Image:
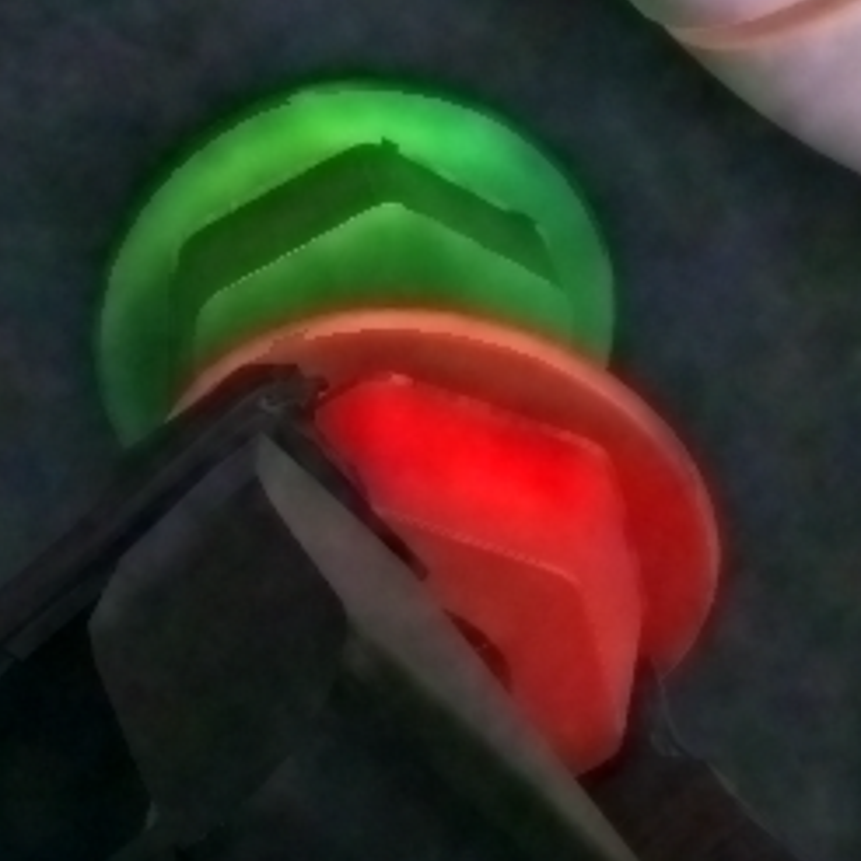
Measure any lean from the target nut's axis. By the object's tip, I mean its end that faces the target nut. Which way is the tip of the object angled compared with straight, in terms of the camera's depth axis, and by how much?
Toward the camera, 11°

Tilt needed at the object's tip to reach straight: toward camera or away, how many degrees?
Away, 11°

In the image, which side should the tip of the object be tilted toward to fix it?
Left

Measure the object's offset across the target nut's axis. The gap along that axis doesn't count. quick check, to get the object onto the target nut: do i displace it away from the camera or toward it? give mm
toward the camera, 3.1 mm

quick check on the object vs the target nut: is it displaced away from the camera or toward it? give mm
away from the camera, 3.1 mm

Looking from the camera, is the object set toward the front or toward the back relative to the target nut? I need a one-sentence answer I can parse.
It is set toward the back.
